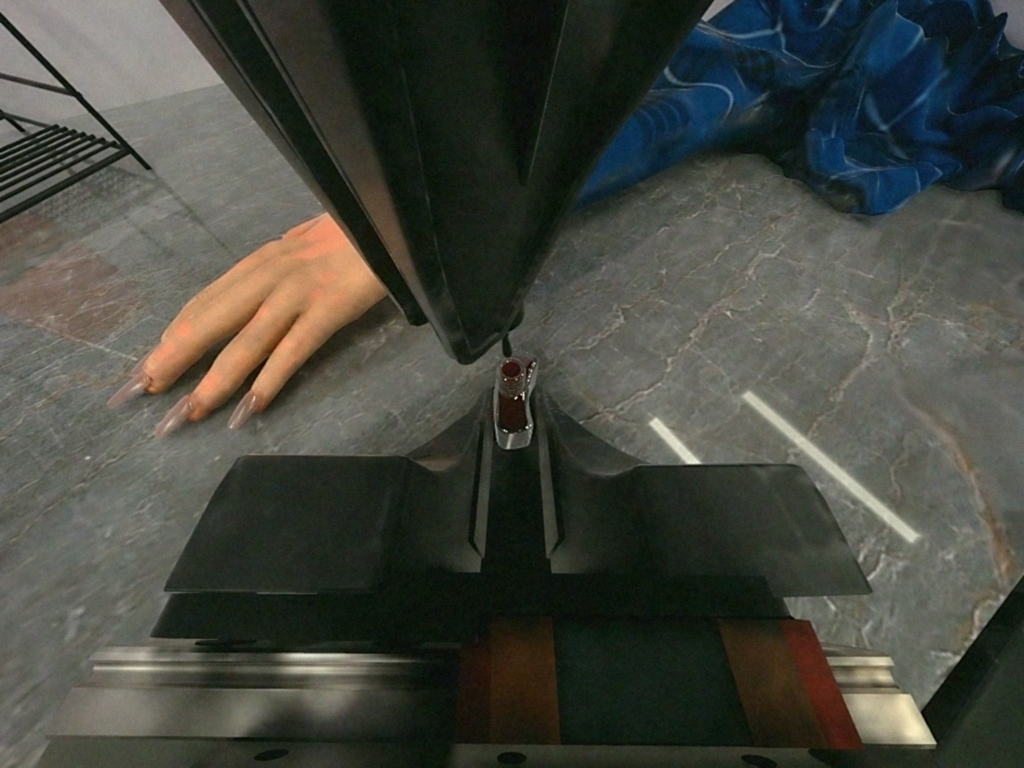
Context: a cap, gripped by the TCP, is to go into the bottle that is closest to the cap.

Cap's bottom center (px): (507, 354)
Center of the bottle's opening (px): (511, 369)
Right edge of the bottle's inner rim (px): (520, 368)
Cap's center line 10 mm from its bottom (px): (505, 339)
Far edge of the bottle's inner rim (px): (510, 361)
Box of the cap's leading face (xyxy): [502, 349, 513, 358]
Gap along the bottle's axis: 8.8 mm
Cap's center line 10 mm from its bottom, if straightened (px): (506, 338)
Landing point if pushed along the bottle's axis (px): (508, 366)

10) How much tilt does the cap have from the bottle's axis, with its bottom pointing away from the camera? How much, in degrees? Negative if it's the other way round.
4

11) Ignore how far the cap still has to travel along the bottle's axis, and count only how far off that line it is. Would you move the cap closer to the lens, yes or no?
Yes

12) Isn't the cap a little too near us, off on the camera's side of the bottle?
No

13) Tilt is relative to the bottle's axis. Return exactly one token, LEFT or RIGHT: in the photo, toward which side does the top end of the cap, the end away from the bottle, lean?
LEFT

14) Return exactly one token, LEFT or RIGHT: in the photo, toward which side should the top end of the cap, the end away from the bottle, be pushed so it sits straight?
RIGHT
